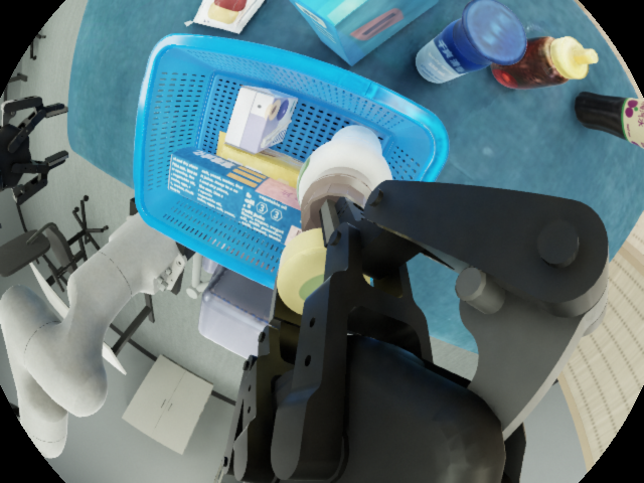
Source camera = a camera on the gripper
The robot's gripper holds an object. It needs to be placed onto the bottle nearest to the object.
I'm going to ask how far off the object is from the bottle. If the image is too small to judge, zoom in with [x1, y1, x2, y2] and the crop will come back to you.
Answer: [210, 160, 400, 350]
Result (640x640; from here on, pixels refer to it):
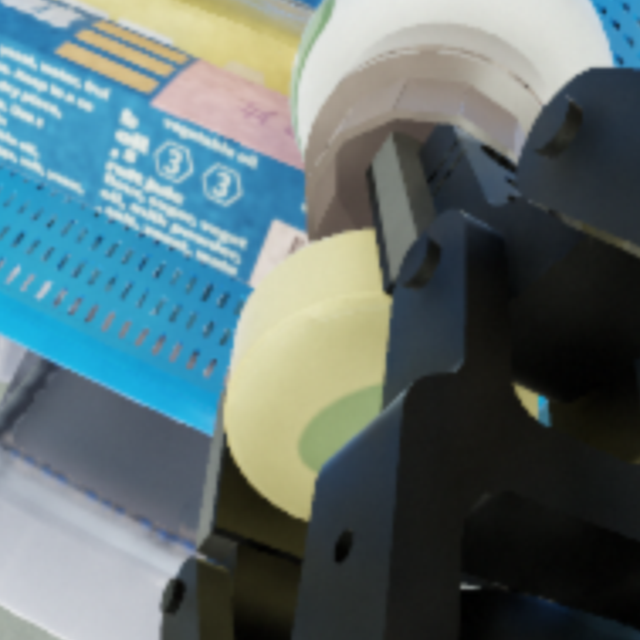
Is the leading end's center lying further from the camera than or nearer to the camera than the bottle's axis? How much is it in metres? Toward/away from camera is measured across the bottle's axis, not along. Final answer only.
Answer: Further, 0.0161 m
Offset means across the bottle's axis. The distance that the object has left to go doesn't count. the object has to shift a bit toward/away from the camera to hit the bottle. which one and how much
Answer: toward, 16.1 mm
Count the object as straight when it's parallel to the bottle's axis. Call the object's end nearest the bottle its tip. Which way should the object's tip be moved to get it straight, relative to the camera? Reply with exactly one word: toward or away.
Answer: toward
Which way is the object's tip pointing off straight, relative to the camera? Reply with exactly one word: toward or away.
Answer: away
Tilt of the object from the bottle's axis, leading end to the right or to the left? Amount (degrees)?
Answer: Left, 13 deg
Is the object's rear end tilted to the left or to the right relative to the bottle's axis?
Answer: Right
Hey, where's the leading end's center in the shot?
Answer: x=375, y=350
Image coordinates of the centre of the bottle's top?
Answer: x=419, y=221
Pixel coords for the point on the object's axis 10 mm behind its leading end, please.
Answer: x=380, y=393
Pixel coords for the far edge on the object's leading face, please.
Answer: x=348, y=452
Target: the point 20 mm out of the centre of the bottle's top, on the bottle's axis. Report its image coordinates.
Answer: x=398, y=297
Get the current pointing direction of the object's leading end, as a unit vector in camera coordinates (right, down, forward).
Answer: [-0.06, -0.50, 0.86]
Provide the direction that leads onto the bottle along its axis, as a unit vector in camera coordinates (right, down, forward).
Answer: [0.17, -0.52, 0.84]
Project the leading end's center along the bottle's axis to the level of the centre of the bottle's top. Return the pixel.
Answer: x=387, y=308
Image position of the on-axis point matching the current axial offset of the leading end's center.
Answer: x=408, y=259
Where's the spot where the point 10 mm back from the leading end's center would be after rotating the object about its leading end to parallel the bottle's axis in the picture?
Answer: x=362, y=394
